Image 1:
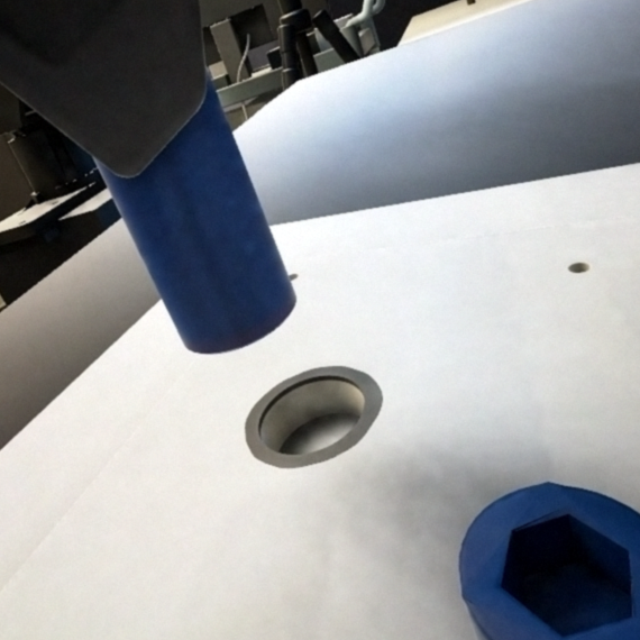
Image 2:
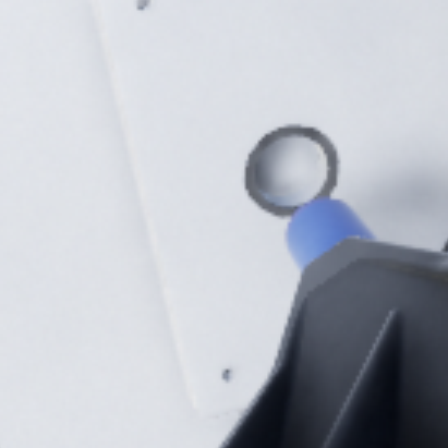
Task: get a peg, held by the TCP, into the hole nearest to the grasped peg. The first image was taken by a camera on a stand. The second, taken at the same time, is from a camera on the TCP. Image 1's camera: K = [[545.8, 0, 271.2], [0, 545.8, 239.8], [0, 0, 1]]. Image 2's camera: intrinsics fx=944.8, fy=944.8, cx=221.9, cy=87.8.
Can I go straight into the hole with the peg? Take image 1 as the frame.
Not yet. Shift the peg 4.0 mm to the right and 4.7 mm further from the camera. Then slide it straight in.
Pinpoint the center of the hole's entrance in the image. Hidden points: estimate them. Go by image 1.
x=310, y=411
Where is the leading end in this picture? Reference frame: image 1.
x=240, y=319
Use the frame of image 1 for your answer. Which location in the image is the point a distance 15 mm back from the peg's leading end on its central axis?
x=196, y=218
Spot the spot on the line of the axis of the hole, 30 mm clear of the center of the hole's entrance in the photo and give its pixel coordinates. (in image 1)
x=239, y=241
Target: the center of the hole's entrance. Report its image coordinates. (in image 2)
x=292, y=172
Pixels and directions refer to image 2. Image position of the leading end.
x=322, y=233
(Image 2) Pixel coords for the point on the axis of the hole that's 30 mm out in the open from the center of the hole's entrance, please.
x=330, y=222
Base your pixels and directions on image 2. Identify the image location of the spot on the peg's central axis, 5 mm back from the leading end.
x=329, y=243
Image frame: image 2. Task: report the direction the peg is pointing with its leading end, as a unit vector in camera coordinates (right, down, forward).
[-0.17, -0.23, 0.96]
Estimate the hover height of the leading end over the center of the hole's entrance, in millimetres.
21.4
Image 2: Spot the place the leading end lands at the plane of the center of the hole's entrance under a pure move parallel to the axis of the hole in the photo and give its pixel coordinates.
x=296, y=197
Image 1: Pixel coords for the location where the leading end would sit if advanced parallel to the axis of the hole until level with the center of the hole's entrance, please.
x=294, y=441
